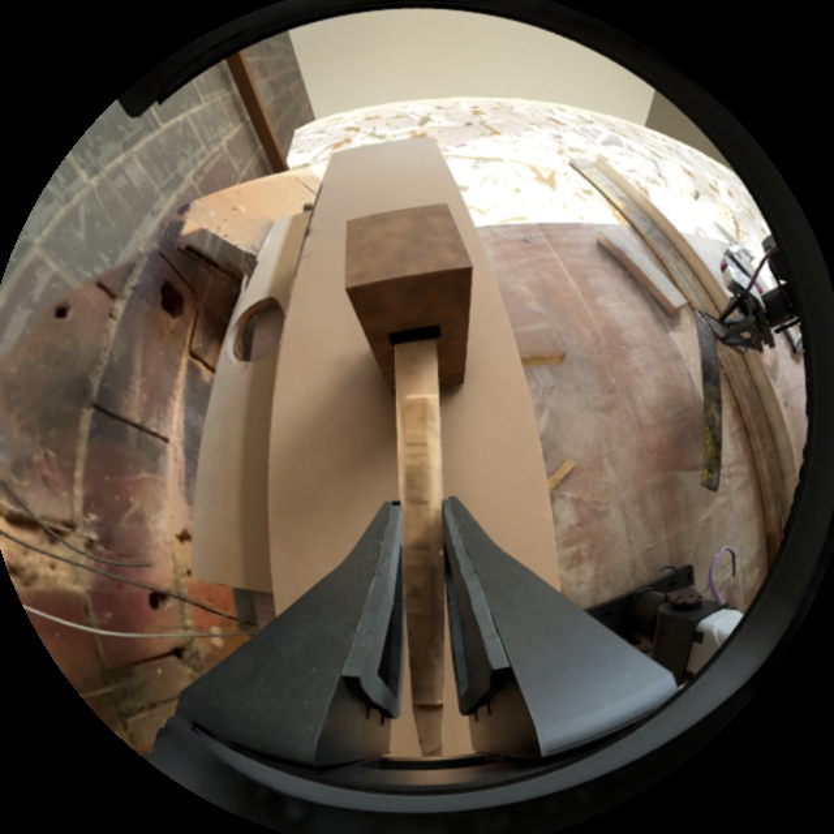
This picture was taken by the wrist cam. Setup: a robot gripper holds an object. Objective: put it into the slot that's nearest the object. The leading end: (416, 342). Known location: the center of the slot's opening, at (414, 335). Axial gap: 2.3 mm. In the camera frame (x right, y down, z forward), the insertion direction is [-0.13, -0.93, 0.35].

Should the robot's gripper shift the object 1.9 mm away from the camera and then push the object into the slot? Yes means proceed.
No. That move goes the wrong way. Swing the object's rear end 5° right, pivoting on its leading end. Turn it 3° counterclockwise, as seen from its rear end. Shift the object 1.9 mm towards the camera. Then slide it straight in.
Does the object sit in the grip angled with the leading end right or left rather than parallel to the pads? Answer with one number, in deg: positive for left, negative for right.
0
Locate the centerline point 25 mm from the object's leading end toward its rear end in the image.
(419, 399)
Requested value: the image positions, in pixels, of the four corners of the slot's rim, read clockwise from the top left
(386, 333), (440, 324), (441, 337), (390, 345)
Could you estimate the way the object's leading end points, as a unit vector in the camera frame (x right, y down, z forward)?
[-0.05, -0.94, 0.33]
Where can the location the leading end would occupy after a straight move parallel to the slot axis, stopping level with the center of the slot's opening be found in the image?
(415, 337)
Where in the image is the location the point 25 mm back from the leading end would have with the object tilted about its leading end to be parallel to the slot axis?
(425, 398)
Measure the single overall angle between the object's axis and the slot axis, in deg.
5
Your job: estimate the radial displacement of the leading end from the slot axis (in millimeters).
1.9
